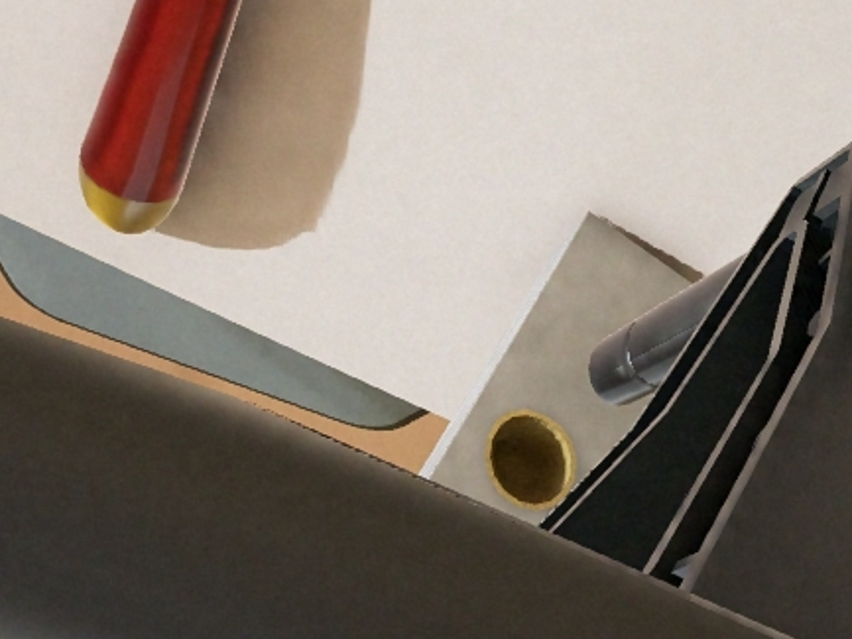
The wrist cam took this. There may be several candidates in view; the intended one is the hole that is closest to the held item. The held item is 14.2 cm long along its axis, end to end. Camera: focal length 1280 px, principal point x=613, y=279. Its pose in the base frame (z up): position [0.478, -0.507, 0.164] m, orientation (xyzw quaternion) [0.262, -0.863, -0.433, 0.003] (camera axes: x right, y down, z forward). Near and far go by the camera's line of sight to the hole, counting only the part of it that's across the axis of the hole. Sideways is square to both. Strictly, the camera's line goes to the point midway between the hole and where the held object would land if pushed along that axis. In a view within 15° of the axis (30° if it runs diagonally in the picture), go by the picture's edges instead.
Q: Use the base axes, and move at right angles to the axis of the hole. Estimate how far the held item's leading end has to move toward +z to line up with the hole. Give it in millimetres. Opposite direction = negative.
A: +3
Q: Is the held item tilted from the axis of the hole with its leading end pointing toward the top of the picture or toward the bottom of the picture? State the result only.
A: up
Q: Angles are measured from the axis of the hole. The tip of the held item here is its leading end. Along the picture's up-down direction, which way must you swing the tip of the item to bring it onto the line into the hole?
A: Downward
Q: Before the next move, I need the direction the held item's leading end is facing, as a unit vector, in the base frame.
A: [0.05, 0.98, -0.21]
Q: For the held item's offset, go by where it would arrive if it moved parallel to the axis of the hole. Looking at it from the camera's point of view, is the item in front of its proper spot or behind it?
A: behind
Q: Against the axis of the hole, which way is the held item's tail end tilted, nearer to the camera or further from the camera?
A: nearer
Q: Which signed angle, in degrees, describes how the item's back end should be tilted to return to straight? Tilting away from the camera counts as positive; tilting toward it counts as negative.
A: +9.7°
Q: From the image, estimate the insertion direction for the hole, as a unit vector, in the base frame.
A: [0.00, 1.00, 0.00]
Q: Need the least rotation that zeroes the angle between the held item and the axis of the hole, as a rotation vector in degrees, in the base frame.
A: [12, 0, 3]
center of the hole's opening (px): x=530, y=459
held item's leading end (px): x=615, y=372
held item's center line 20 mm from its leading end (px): x=679, y=337
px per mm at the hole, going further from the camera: 5.0
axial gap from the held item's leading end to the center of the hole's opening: 29 mm
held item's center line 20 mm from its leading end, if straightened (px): x=680, y=310
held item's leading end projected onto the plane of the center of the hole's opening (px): x=537, y=446
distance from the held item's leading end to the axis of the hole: 3 mm
